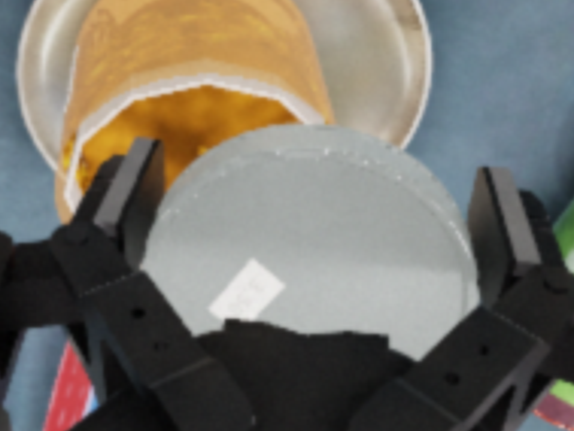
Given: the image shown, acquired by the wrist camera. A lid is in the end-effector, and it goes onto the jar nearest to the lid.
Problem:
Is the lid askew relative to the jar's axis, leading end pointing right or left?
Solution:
right
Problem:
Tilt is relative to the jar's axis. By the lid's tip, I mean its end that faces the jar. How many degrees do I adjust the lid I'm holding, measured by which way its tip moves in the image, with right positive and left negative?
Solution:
-9°
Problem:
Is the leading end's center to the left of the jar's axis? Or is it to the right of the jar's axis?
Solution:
right
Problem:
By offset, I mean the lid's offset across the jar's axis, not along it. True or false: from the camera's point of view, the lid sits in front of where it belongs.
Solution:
False
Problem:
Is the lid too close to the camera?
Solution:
No.
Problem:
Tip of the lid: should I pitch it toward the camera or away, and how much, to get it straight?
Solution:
Toward, 15°
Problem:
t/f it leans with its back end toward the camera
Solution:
true
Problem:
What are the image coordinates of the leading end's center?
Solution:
[306, 270]
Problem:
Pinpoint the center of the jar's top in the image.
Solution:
[203, 194]
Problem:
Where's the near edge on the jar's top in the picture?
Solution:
[185, 82]
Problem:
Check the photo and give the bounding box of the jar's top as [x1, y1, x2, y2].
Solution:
[67, 82, 338, 286]
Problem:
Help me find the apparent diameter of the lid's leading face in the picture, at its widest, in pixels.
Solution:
324 px
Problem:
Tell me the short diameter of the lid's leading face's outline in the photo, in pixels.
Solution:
272 px
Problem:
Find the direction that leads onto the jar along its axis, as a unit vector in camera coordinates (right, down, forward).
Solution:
[-0.06, -0.61, 0.79]
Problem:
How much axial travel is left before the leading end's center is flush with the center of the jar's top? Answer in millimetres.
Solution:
25.0 mm
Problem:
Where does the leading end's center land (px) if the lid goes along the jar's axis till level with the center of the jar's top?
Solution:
[294, 206]
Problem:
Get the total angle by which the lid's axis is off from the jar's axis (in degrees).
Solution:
17°
